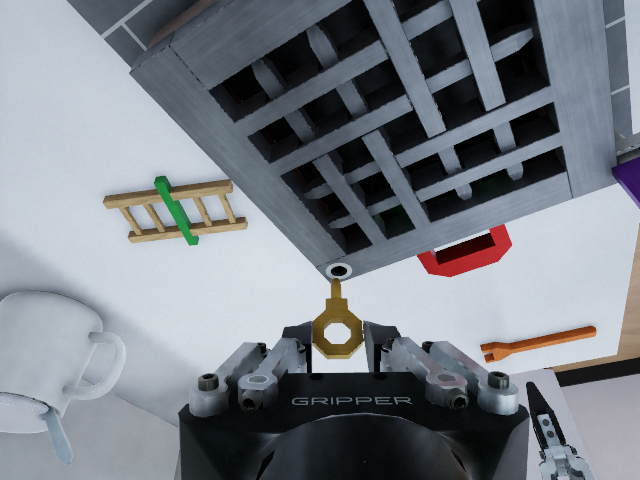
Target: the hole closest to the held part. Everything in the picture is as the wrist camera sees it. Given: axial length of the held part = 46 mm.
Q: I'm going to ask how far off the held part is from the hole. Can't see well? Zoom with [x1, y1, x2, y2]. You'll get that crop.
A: [270, 250, 370, 350]
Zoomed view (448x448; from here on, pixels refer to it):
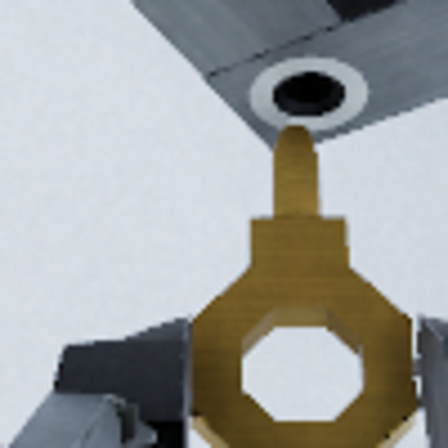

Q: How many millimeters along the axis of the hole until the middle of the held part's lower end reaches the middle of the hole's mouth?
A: 3.3 mm

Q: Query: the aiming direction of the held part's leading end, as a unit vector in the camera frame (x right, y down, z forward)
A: [-0.01, -0.82, 0.57]

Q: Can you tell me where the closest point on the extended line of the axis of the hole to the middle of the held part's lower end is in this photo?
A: [310, 115]

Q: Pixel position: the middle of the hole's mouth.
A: [308, 95]

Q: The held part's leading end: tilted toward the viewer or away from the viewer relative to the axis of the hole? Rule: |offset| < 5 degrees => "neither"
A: Toward

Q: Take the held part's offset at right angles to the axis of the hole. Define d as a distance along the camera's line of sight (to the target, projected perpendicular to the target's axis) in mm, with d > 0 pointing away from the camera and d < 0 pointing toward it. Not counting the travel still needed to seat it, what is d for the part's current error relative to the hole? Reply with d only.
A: 2.8

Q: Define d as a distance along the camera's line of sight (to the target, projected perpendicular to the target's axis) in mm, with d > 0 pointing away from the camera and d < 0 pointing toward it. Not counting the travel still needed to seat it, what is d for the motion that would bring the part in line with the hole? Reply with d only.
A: -2.8

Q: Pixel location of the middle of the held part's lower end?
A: [294, 130]

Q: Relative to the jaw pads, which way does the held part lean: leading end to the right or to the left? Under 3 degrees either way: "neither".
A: neither

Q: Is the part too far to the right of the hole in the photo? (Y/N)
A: N

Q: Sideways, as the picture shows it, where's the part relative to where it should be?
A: Too far left

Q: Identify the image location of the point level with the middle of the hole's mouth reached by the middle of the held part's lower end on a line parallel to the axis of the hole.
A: [293, 109]

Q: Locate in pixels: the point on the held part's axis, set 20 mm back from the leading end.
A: [298, 275]

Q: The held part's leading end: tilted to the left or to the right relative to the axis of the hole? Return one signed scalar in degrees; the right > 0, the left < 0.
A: +1.3

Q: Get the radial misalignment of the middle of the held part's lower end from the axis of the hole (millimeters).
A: 3.5
